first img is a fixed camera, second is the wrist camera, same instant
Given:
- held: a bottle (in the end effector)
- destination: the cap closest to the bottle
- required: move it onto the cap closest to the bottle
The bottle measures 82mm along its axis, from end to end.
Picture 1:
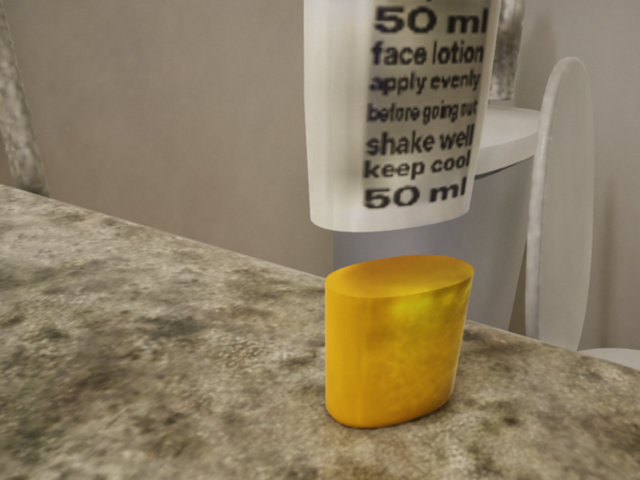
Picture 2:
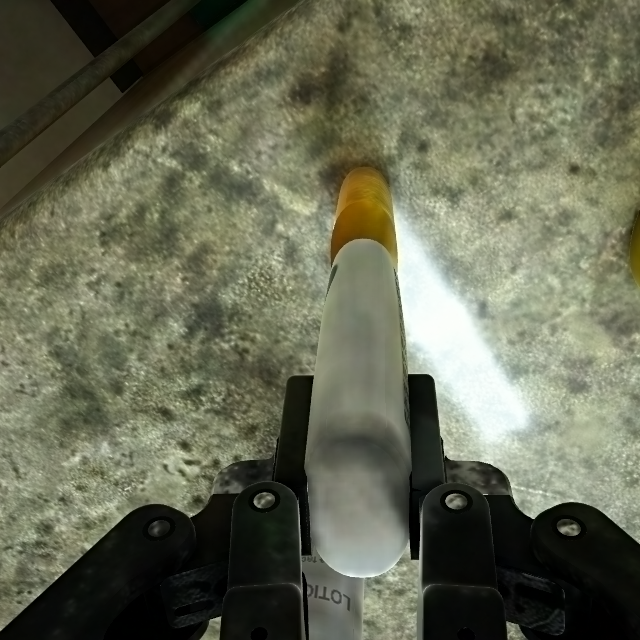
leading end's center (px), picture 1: (392, 212)
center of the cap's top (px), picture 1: (401, 274)
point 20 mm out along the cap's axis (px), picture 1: (409, 192)
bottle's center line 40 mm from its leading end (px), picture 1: (404, 22)
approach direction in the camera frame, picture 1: [-0.03, 0.94, 0.35]
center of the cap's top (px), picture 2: (364, 261)
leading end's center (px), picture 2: (364, 299)
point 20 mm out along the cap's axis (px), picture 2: (363, 293)
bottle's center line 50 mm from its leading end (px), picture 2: (361, 409)
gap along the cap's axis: 16 mm
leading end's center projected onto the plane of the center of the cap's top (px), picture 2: (365, 274)
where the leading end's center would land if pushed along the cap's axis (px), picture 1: (387, 277)
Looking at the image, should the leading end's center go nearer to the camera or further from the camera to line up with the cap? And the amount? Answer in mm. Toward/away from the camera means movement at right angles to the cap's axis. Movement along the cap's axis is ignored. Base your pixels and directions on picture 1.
further, 3 mm
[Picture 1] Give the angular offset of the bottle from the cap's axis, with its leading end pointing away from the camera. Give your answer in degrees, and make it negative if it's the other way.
0
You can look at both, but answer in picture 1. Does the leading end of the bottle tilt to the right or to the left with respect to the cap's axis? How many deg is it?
right, 1°
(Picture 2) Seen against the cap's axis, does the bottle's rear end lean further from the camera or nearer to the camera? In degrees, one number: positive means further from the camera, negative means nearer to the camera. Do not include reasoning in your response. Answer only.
1
